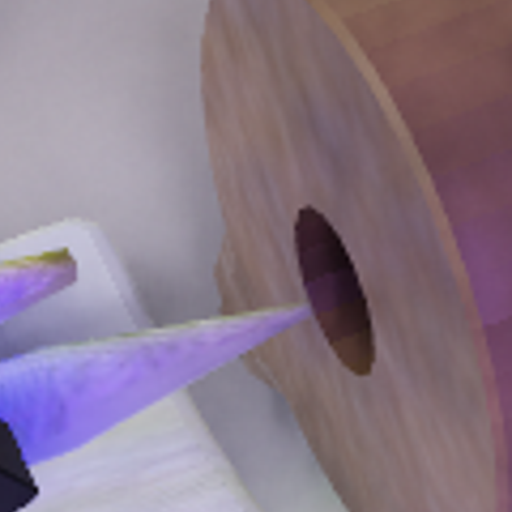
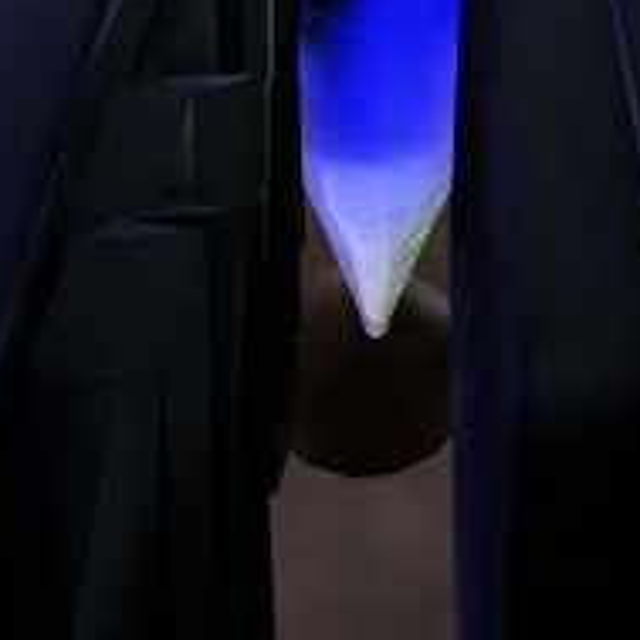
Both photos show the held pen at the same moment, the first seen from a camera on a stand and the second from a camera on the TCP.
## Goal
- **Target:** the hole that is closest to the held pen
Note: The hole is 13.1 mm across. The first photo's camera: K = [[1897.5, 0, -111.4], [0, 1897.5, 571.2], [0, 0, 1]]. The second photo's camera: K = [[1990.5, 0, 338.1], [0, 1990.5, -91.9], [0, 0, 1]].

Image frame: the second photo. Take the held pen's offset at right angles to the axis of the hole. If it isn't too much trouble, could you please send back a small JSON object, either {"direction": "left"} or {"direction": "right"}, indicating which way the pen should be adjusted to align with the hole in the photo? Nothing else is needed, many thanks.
{"direction": "left"}
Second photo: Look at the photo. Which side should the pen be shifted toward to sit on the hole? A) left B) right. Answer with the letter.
A
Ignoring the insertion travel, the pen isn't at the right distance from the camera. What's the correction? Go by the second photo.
Bring it closer to the camera.
